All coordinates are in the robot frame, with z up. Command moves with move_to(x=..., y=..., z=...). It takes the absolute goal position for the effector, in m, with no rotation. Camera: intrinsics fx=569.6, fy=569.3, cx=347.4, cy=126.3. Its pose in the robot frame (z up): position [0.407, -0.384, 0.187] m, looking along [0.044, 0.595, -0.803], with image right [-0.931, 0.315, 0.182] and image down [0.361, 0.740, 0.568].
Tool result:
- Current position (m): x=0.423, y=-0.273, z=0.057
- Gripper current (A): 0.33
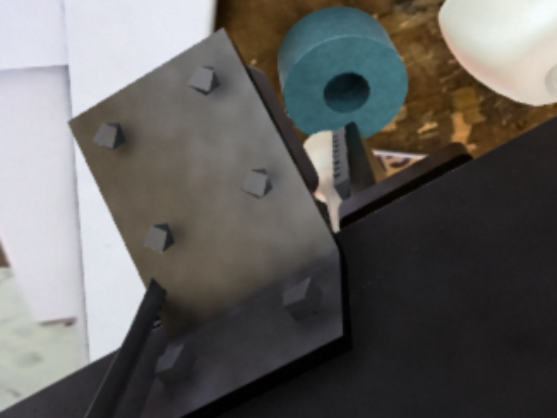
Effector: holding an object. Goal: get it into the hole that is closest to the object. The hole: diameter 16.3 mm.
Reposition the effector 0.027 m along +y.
move_to(x=0.423, y=-0.246, z=0.057)
